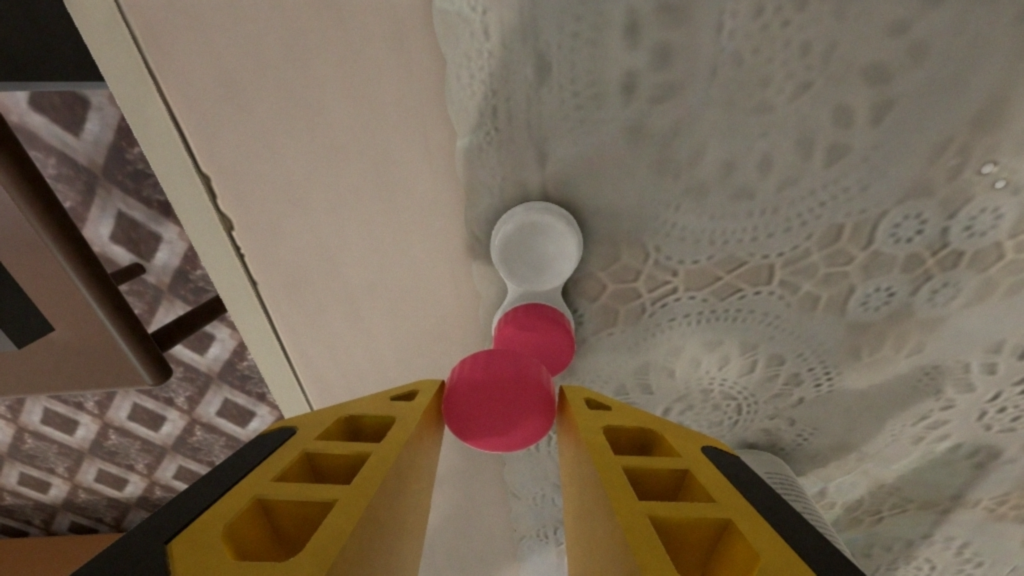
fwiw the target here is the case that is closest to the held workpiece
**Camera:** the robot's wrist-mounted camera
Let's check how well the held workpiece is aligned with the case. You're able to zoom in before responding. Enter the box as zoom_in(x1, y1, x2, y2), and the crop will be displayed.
zoom_in(240, 80, 620, 460)
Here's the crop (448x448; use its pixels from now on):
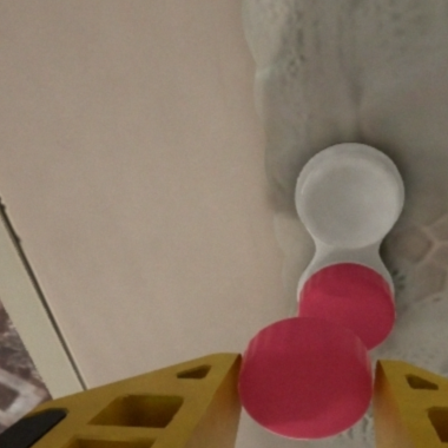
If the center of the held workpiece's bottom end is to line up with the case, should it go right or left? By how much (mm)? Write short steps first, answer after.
Leading end at (307, 367), case at (350, 206)
Gap along the axis ≈ 34.7 mm
Pushed straight on, it lands at (311, 282)
Its miss has a component of 39.3 px left
Scale that way ≈ 3.62 px/mm
Offset = 39.3 / 3.62 = 10.9 mm
=> right, 10.9 mm
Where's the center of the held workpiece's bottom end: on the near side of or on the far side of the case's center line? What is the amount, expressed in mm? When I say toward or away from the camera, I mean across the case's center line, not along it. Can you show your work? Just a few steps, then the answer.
Leading end at (307, 367), case at (350, 206)
Gap along the axis ≈ 34.7 mm
Pushed straight on, it lands at (311, 282)
Its miss has a component of 74.9 px to the far side
Scale that way ≈ 3.18 px/mm
Offset = 74.9 / 3.18 = 23.6 mm
=> far side, 23.6 mm
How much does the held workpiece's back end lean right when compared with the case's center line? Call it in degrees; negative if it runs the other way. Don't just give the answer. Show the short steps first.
Leading end at (307, 367)
10 mm back along its center line: (304, 402)
If it were straight, that would be at (305, 403)
The difference has a component of 0.4 px left
At about 4.95 px/mm, that's 0.4 / 4.95 = 0.1 mm
Its back end leans asin(0.1 / 10) = 1° that way, so its leading end points right
=> -1
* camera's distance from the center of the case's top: 11.9 cm
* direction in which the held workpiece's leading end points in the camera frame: [0.02, -0.47, 0.88]
